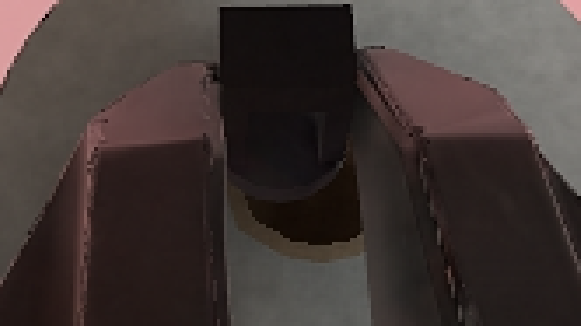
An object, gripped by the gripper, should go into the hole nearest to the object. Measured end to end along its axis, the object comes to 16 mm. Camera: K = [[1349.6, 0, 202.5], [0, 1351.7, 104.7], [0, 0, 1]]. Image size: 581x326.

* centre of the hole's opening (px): (317, 174)
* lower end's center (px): (278, 141)
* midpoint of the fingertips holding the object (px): (281, 78)
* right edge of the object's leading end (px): (346, 151)
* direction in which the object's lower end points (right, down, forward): [0.01, 0.47, 0.88]
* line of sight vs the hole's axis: 25°
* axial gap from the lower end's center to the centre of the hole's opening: 9 mm
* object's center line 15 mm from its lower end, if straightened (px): (288, 53)
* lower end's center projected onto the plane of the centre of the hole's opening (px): (273, 185)

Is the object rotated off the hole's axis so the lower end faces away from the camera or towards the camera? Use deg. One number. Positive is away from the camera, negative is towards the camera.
0

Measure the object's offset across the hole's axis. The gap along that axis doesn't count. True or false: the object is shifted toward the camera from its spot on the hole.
True

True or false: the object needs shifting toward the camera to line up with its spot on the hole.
False
